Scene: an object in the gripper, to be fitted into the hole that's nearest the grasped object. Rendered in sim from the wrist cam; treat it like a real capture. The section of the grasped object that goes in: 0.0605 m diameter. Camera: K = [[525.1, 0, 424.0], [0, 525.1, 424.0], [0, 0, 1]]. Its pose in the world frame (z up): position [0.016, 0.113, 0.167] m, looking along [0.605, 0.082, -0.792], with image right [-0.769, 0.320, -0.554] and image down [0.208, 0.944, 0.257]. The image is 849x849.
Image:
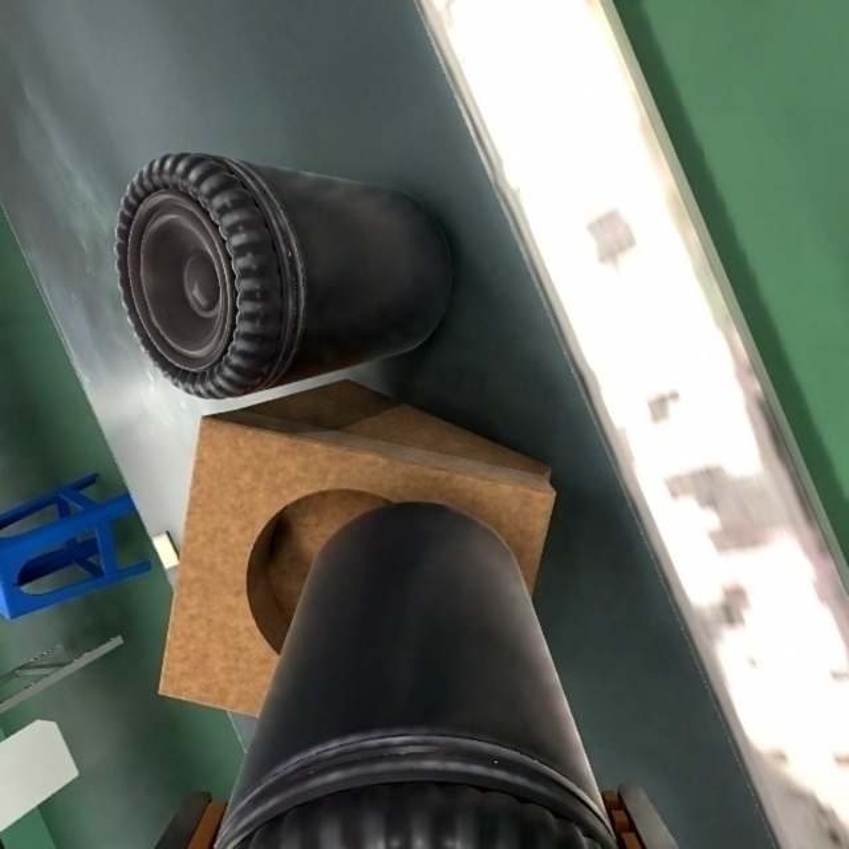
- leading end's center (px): (415, 591)
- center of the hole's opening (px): (345, 587)
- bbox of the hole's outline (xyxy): [246, 489, 445, 682]
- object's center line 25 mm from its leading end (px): (415, 655)
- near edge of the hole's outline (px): (377, 494)
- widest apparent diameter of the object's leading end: 204 px
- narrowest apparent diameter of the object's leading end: 174 px
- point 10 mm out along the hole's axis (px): (337, 602)
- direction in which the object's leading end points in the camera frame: [-0.02, -0.31, 0.95]
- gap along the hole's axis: 9 mm
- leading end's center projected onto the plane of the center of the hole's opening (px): (417, 578)
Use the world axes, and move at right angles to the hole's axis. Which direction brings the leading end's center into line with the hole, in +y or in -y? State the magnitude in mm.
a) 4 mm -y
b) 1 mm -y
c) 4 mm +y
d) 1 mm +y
a
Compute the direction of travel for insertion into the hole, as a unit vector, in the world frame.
[0.53, 0.00, -0.85]
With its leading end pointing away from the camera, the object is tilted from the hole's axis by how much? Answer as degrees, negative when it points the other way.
-10
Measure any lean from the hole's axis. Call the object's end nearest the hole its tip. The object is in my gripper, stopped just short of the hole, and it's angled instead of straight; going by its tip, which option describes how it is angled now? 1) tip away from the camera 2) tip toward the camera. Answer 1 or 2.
2
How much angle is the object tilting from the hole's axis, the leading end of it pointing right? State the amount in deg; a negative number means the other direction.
-8
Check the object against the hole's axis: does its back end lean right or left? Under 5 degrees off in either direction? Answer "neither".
right
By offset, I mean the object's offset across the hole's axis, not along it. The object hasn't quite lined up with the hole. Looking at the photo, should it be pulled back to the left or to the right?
It should be pulled back to the left.
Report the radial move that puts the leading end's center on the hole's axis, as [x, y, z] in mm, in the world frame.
[18.7, -3.8, 11.7]
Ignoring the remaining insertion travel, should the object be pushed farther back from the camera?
Yes.
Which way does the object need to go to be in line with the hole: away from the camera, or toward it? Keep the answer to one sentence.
It needs to go away from the camera.
